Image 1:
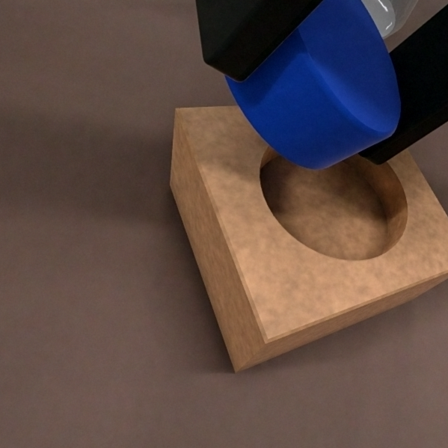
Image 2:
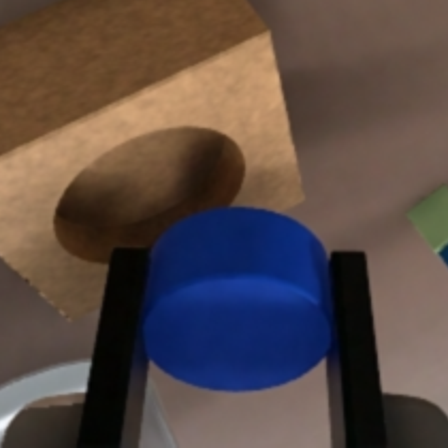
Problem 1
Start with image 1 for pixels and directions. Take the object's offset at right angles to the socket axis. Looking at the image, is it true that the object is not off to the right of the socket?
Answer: Yes
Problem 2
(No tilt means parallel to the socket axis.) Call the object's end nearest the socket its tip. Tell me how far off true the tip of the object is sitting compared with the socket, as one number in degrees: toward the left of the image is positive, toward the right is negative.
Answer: 27°
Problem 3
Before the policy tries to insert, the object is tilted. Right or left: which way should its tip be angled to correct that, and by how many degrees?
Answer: Right, 27 degrees
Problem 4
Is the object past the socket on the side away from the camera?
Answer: Yes
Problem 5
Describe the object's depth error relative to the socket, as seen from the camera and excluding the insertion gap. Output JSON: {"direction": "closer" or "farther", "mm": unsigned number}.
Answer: {"direction": "farther", "mm": 8.0}
